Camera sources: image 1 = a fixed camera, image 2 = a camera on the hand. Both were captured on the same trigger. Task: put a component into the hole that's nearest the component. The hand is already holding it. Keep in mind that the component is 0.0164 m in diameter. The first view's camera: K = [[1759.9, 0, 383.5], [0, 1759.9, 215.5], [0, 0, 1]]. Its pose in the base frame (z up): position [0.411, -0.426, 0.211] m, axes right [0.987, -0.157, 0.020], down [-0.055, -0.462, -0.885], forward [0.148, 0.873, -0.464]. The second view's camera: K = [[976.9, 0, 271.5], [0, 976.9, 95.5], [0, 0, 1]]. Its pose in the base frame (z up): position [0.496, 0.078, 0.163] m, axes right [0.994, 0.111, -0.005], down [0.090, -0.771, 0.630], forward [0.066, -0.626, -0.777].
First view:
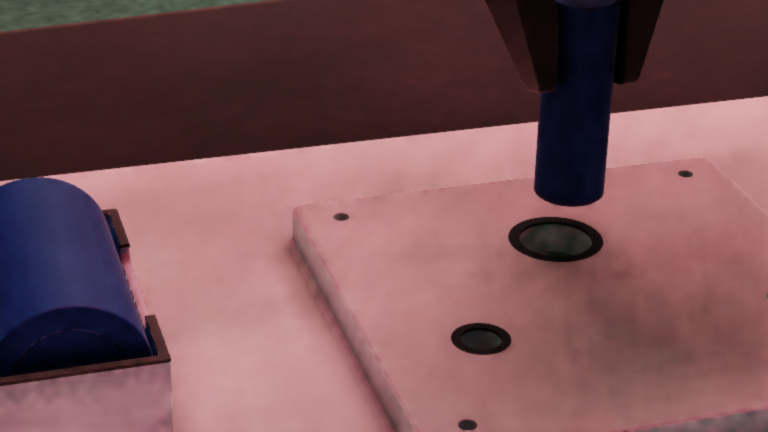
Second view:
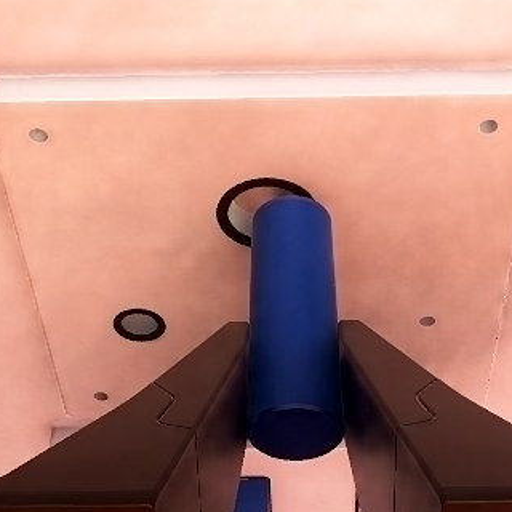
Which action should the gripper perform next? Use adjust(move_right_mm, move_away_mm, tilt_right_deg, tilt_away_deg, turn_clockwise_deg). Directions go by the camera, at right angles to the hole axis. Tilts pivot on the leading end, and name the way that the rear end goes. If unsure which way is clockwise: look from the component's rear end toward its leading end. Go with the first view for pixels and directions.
adjust(-2.2, -8.0, 0, -1, 0)

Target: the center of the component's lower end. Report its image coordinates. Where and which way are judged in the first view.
(568, 192)

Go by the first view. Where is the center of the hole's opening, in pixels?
(555, 238)

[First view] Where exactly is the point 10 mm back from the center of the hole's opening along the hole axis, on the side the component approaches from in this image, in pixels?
(558, 200)

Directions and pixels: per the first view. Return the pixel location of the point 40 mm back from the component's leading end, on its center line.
(580, 33)

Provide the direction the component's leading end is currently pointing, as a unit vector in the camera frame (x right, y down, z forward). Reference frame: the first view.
[-0.02, 0.89, 0.45]

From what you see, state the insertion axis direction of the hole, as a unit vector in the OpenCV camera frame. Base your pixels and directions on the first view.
[-0.02, 0.89, 0.46]

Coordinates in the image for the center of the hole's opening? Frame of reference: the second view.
(267, 215)

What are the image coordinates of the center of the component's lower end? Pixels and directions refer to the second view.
(291, 222)

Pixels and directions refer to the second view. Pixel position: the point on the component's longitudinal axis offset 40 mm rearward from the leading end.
(294, 389)

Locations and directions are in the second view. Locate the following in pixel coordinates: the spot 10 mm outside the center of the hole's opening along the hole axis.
(266, 249)

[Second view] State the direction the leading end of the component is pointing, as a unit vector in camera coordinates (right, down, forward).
[0.00, -0.62, 0.78]

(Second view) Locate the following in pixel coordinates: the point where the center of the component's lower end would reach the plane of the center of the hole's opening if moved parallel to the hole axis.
(291, 193)

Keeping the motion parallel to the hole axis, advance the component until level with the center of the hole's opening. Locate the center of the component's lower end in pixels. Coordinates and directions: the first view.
(566, 223)
